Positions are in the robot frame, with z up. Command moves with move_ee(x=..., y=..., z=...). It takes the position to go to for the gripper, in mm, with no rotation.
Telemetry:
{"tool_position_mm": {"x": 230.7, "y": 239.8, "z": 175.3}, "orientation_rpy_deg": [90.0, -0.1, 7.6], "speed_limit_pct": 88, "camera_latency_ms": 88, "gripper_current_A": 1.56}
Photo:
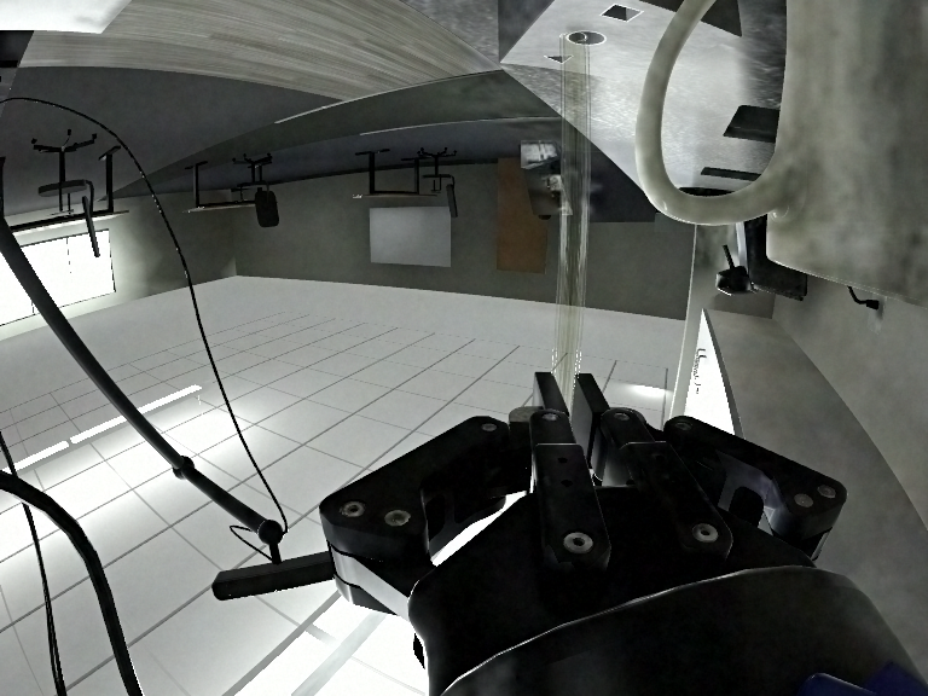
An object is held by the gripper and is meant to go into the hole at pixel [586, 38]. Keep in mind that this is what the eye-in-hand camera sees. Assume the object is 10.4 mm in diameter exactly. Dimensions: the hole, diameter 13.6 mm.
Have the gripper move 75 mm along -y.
move_ee(x=230.7, y=164.8, z=175.3)
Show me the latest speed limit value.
88%
